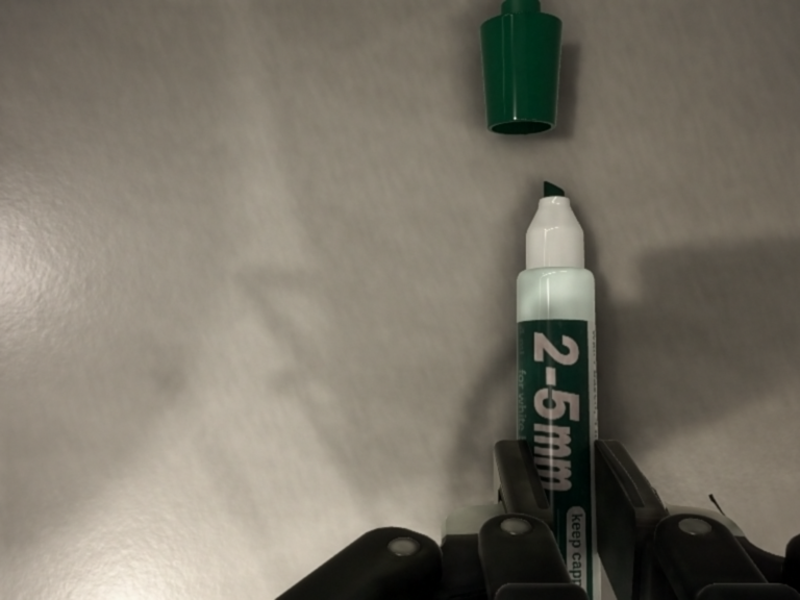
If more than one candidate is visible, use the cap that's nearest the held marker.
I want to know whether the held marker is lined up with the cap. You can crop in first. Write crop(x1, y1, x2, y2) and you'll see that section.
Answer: crop(390, 60, 670, 340)
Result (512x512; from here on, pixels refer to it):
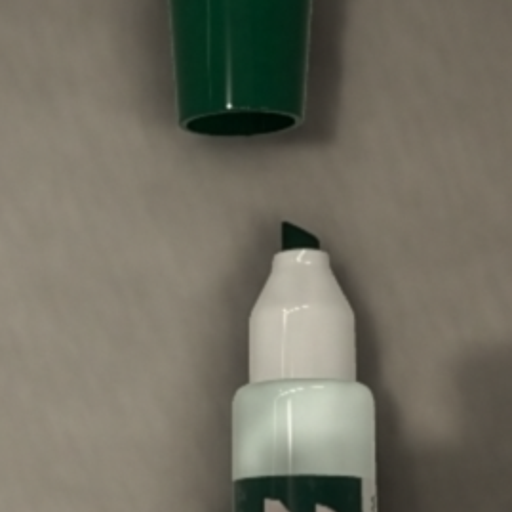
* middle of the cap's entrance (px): (240, 124)
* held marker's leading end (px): (292, 220)
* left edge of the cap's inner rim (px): (185, 126)
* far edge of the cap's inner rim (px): (241, 135)
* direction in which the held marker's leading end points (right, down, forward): [0.01, -0.99, 0.13]
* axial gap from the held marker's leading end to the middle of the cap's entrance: 0.0112 m
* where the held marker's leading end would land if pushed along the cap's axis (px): (292, 132)

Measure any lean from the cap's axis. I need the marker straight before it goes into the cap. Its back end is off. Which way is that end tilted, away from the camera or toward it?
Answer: Toward the camera.

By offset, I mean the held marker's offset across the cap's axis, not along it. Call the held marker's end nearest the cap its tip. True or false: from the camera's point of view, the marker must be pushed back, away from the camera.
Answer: False

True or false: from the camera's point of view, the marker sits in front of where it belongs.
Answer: False
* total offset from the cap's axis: 0.0089 m
